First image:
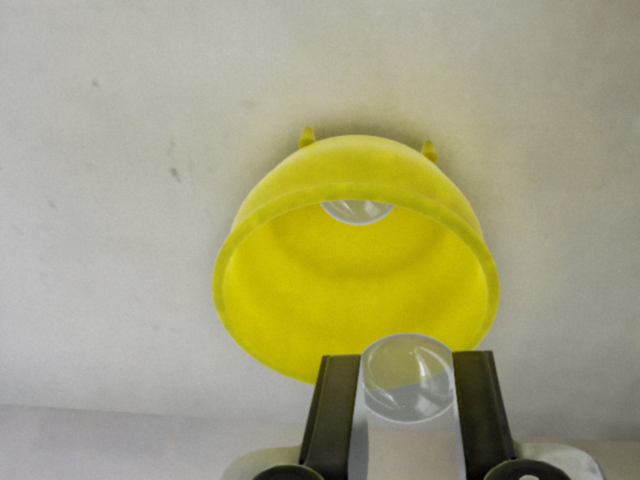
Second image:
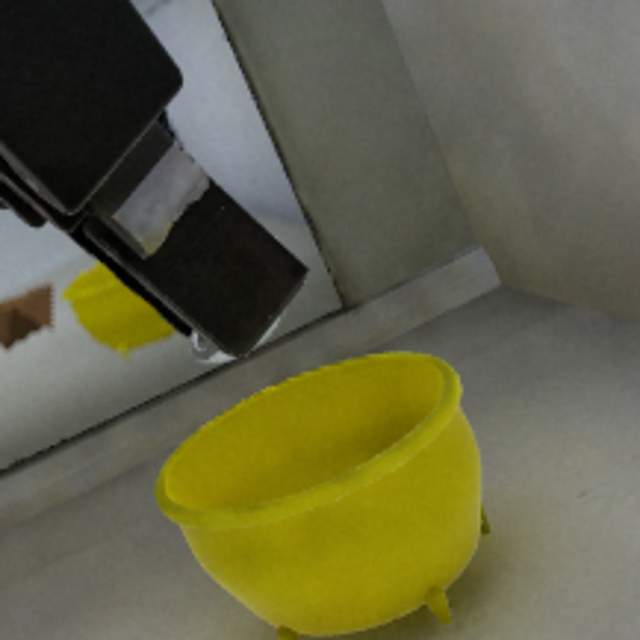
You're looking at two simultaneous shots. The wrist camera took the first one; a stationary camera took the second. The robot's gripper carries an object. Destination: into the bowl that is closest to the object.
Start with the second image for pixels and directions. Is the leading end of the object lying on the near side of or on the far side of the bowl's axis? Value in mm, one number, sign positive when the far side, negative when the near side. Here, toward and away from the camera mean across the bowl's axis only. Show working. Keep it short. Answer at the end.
The second image: leading end at (245, 341), bowl at (299, 427)
The first image: leading end at (407, 366), bowl at (353, 304)
Let g be the gap along the axis, d the offset away from the second image's camera, and s the offset to the right in the second image
s ≈ -2.5 mm
In the second image it looks 18.9 mm out along the axis: 0.94 g + 0.35 d = 18.9
In the first image it looks 10.6 mm across the axis (right is positive): 0.99 d - 0.14 s = 10.6
Solving: g = 16.3 mm, d = 10.4 mm
Answer: 10.4
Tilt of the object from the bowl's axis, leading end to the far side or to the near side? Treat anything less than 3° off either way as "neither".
neither
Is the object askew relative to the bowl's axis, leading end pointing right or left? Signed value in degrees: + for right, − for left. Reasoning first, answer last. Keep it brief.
Leading end at (245, 341)
10 mm back along its center line: (218, 299)
If it were straight, that would be at (224, 295)
The difference has a component of 7.2 px left
At about 5.28 px/mm, that's 7.2 / 5.28 = 1.4 mm
Its tail end leans asin(1.4 / 10) = 8° that way, so its leading end points right
Answer: 8
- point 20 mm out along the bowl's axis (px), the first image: (349, 382)
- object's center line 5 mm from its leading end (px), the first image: (407, 385)
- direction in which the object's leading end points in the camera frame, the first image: [0.08, -0.56, 0.83]
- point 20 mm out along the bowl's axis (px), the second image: (256, 332)
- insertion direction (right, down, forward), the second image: [0.42, 0.89, 0.19]
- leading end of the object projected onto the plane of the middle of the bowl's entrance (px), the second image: (279, 415)
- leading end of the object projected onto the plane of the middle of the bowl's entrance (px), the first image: (405, 303)
